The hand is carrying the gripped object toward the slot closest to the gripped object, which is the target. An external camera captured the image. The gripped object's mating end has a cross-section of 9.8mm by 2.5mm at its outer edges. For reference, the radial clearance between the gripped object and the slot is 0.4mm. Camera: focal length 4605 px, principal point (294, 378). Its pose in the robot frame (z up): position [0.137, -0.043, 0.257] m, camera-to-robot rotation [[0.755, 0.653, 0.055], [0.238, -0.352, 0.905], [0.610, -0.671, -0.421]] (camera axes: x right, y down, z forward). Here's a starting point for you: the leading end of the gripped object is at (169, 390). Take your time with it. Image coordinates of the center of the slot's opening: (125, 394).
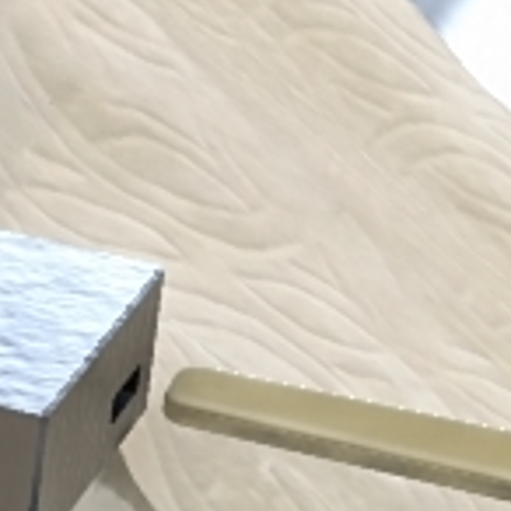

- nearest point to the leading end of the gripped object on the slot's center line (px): (159, 401)

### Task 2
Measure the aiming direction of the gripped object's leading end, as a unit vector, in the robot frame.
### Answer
[-0.86, 0.00, -0.52]
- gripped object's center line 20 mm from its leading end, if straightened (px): (359, 432)

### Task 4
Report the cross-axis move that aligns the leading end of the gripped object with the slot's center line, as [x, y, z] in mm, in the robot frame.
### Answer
[0.0, -3.5, 0.1]

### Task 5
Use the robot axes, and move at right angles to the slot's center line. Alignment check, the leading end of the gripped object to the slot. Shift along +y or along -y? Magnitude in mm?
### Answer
-y, 3.5 mm
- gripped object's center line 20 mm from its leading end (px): (359, 432)
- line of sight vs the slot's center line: 78 deg

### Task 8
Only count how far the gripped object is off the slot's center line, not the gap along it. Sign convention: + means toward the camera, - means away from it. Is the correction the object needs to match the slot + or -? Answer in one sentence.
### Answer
The correction is +.

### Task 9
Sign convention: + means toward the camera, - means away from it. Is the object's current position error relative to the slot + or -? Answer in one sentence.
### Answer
The error is -.

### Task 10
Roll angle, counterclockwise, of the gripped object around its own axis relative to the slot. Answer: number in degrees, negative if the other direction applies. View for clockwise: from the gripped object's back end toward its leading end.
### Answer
8
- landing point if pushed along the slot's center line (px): (134, 382)
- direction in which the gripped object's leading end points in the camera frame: [-0.96, -0.21, 0.17]

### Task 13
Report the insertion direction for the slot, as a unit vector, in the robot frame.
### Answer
[-0.86, 0.00, -0.52]
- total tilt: 0 deg
